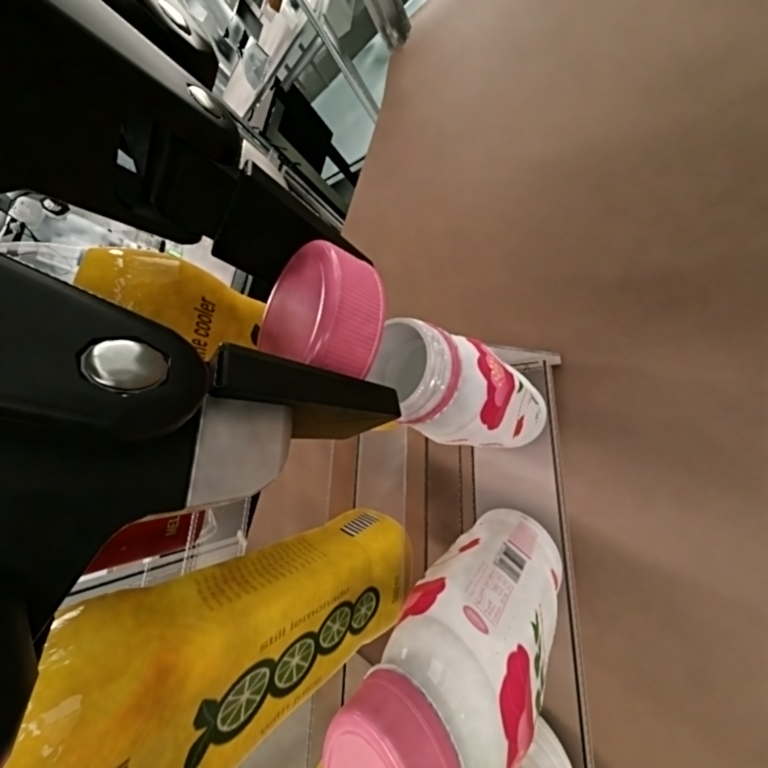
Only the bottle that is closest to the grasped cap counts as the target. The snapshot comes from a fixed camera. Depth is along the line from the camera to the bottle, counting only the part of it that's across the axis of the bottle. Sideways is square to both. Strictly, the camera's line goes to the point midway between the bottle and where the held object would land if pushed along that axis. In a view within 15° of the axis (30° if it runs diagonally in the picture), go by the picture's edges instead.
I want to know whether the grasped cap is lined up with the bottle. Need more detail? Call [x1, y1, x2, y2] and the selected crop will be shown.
[240, 190, 520, 470]
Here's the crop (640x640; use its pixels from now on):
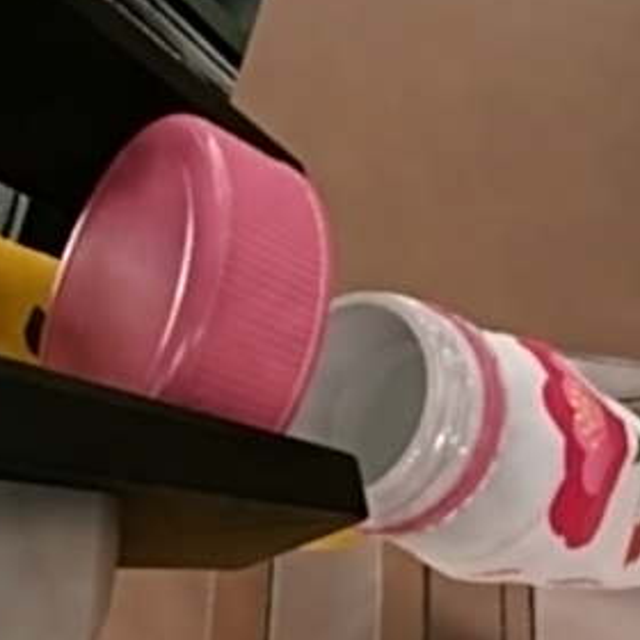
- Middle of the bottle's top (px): (338, 397)
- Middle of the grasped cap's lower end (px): (205, 337)
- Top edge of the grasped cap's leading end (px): (266, 164)
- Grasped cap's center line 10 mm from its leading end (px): (122, 306)
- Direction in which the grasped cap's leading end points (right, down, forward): [0.69, 0.18, 0.70]
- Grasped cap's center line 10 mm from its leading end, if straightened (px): (127, 305)
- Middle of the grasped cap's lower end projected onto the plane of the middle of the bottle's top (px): (340, 394)
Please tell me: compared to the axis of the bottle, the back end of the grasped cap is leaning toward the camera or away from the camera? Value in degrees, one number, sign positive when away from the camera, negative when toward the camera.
5
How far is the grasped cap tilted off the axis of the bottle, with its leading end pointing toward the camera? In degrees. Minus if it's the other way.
5
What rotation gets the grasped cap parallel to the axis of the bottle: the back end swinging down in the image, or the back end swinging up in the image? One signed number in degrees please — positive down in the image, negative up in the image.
-2
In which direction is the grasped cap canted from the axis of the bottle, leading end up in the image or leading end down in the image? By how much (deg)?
Up, 2°
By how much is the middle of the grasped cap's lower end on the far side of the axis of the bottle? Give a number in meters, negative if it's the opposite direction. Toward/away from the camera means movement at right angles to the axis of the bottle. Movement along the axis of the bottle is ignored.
-0.0001
